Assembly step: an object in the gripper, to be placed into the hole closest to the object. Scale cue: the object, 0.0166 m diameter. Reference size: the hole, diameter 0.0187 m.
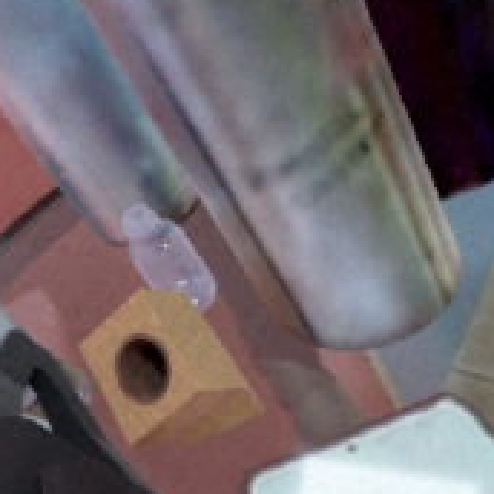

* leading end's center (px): (68, 395)
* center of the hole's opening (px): (141, 368)
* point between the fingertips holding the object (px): (7, 365)
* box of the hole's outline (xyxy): [118, 338, 166, 398]
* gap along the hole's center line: 35.4 mm
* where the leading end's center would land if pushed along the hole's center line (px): (140, 390)
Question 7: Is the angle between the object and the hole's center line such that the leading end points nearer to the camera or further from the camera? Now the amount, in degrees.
further, 4.8 deg
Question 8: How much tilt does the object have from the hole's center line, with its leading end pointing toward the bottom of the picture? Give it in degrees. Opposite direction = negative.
+13.9
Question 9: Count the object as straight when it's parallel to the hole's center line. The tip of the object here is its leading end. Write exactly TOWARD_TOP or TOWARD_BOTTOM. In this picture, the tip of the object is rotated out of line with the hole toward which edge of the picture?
TOWARD_BOTTOM
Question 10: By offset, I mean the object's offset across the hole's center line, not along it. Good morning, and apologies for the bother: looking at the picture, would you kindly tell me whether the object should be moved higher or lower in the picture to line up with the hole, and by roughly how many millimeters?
Higher, by 6.9 mm
